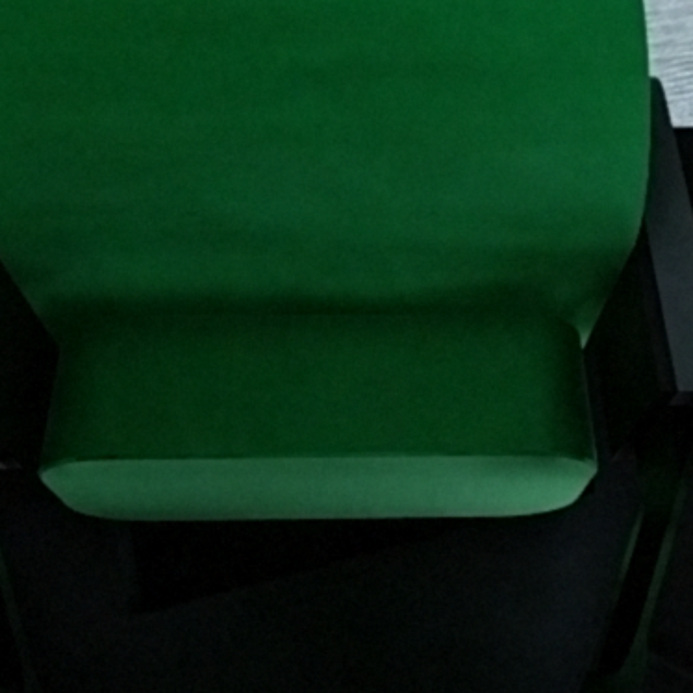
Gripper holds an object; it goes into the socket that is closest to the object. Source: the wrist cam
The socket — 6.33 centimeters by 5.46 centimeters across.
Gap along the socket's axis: 5.1 mm
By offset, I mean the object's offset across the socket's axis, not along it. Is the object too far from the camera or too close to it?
Too far from the camera, by 3.2 mm.
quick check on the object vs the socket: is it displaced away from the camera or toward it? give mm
away from the camera, 3.2 mm
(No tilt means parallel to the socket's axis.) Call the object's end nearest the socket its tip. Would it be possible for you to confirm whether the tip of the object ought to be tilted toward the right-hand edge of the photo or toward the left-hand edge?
It ought to be tilted toward the left-hand edge.
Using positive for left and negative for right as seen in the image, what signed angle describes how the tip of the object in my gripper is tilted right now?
-2°
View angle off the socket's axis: 21 degrees
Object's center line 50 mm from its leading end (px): (317,119)
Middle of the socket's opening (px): (328,348)
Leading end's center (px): (329,313)
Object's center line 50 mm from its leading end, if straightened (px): (337,113)
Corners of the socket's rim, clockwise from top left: (86,224), (481,150), (604,489), (119,619)
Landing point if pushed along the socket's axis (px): (329,327)
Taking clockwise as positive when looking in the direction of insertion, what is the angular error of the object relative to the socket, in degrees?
13°
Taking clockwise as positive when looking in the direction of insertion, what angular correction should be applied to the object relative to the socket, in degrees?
-13°
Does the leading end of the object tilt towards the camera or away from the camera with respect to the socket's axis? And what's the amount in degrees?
Away, 1 degree
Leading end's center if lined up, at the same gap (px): (328,334)
